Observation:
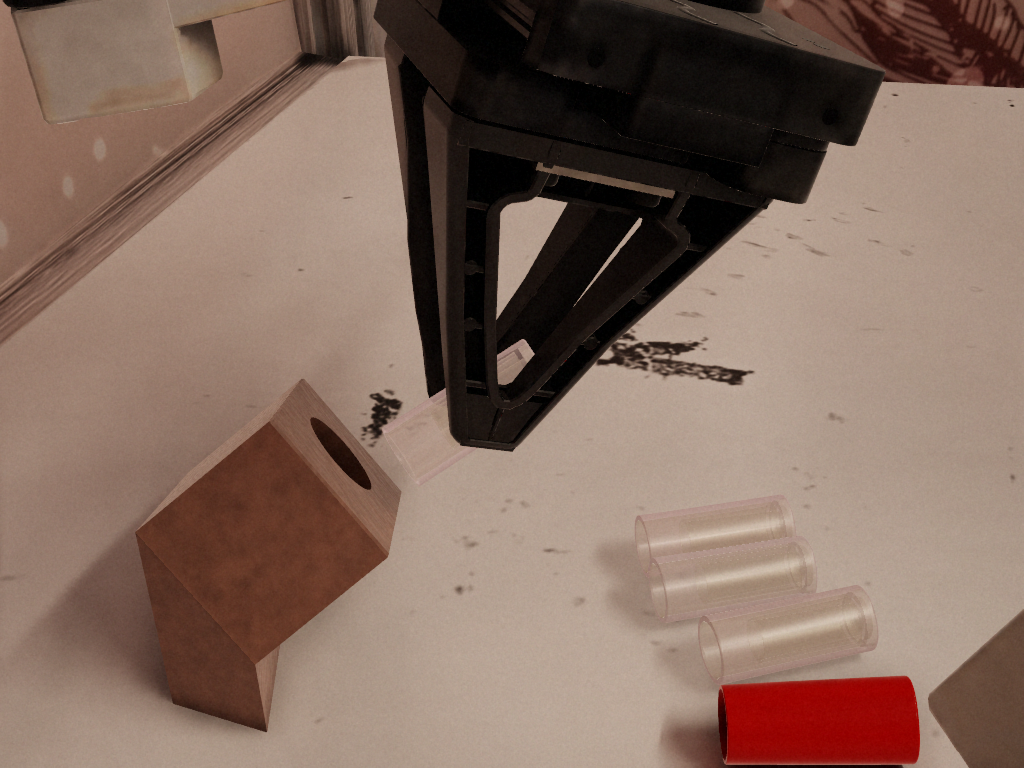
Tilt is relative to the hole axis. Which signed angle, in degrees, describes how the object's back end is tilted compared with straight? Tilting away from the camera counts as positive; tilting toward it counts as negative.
+4.8°

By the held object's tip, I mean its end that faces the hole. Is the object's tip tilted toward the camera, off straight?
Yes.

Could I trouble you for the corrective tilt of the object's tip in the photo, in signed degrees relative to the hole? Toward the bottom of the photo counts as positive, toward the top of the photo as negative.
+6.4°

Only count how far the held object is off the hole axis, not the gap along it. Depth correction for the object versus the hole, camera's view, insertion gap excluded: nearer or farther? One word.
farther

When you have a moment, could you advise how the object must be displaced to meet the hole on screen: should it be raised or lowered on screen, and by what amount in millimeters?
Raised, 9 mm

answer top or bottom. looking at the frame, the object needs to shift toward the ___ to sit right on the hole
top
